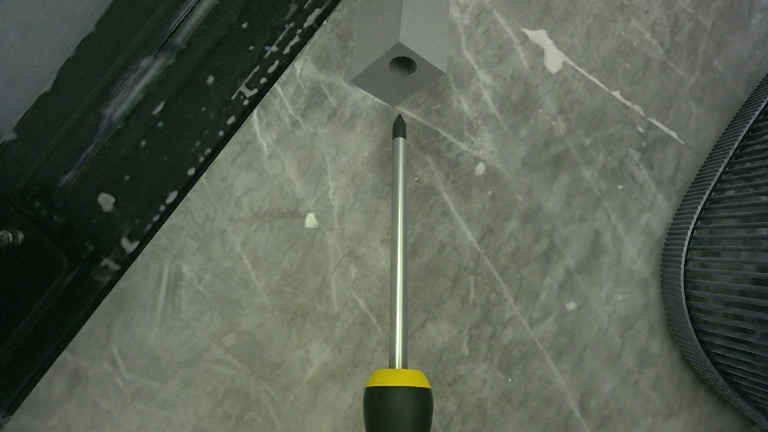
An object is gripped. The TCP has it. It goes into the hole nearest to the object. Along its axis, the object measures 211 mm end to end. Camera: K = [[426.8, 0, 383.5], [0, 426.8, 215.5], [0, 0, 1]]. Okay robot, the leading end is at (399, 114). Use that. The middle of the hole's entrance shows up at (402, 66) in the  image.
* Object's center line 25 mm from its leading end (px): (399, 164)
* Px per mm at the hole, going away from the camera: 1.7
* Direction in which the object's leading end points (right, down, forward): [0.02, -0.90, 0.44]
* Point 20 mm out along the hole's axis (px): (398, 106)
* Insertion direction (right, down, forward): [0.09, -0.93, 0.36]
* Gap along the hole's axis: 19.2 mm
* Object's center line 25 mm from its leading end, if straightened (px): (394, 167)
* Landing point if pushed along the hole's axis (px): (403, 77)
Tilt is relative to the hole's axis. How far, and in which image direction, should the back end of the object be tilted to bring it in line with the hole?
4.1° to the left
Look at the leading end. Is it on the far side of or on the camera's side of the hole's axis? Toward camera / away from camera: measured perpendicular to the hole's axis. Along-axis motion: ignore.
Far side
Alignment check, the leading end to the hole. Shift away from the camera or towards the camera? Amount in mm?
6.7 mm towards
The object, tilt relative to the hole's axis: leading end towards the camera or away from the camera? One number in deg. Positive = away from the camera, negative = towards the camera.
5.0
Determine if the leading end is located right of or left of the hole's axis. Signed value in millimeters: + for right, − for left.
0.6
